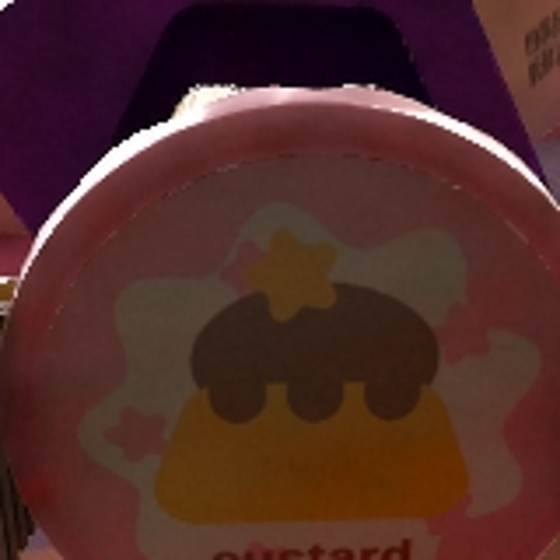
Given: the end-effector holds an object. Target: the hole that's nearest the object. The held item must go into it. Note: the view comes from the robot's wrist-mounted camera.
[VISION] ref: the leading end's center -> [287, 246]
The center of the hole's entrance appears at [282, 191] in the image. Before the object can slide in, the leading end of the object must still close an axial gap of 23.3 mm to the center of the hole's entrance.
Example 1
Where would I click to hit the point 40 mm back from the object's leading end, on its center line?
[312, 417]

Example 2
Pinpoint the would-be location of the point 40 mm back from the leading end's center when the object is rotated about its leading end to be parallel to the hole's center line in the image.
[300, 397]

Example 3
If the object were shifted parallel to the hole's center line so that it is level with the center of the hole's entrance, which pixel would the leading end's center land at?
[282, 186]

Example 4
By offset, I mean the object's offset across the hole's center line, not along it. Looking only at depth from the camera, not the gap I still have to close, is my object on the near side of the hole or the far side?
It's on the near side.

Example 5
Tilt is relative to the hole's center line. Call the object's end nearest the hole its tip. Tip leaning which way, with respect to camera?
Toward the camera.

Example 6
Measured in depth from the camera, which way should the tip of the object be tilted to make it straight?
Away from the camera
